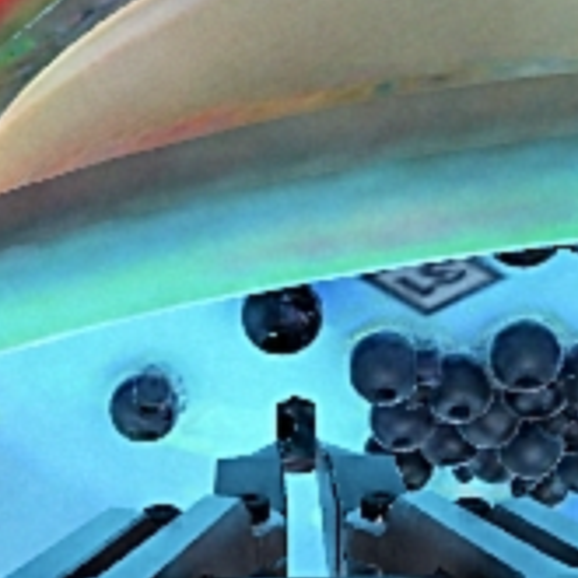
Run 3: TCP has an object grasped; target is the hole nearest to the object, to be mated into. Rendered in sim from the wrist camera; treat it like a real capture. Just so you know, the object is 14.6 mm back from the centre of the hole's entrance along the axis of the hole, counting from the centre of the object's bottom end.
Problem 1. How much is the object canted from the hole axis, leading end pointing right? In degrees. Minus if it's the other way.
0

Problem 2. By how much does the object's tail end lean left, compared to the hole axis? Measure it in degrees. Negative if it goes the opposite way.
0

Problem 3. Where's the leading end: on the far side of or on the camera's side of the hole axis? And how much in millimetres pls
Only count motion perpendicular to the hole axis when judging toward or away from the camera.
2 mm to the camera's side

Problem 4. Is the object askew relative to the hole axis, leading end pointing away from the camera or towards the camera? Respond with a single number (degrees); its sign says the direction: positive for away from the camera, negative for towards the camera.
0

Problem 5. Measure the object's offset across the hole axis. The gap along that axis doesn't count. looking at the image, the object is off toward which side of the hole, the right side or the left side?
the right side

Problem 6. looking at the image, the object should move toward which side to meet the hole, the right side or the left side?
the left side

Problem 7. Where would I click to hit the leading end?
[295, 397]

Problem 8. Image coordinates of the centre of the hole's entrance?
[283, 342]

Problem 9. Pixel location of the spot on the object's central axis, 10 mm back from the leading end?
[296, 441]

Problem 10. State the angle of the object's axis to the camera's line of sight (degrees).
64

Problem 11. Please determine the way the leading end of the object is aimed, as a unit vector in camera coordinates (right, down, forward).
[0.01, -0.81, 0.59]

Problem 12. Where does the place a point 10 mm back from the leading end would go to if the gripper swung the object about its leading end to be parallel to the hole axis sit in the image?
[297, 441]

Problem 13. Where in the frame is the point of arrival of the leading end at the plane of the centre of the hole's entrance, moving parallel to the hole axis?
[292, 336]

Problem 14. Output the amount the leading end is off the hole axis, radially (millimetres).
3
